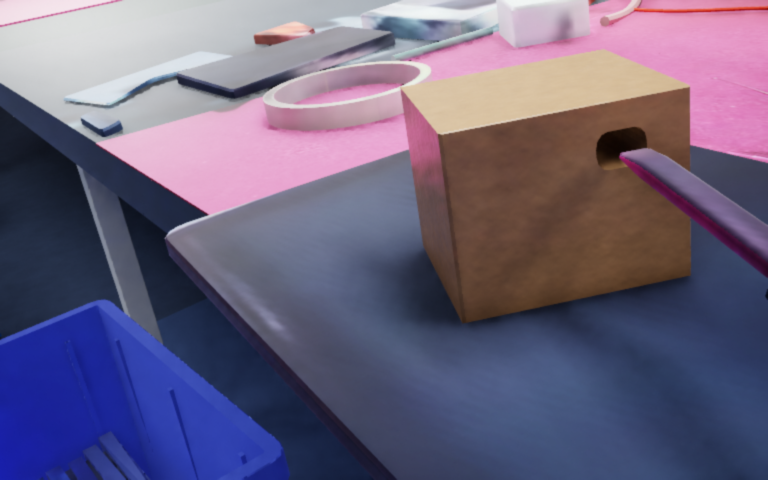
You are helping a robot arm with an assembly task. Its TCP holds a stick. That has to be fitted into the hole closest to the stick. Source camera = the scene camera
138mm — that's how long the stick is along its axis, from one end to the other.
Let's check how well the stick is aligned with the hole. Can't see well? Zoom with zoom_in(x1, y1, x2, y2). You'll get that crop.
zoom_in(580, 80, 730, 230)
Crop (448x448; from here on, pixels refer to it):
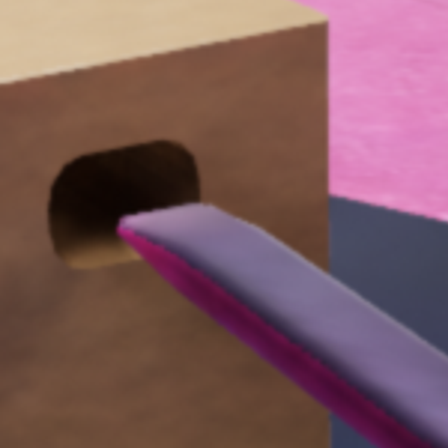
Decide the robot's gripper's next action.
It's lined up and straight, so slide it straight in.
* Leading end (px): (158,215)
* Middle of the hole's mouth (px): (124,204)
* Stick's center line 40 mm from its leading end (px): (445,425)
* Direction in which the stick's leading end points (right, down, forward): [-0.15, -0.40, 0.90]
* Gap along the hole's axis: 8.3 mm
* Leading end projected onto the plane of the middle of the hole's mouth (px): (112,185)
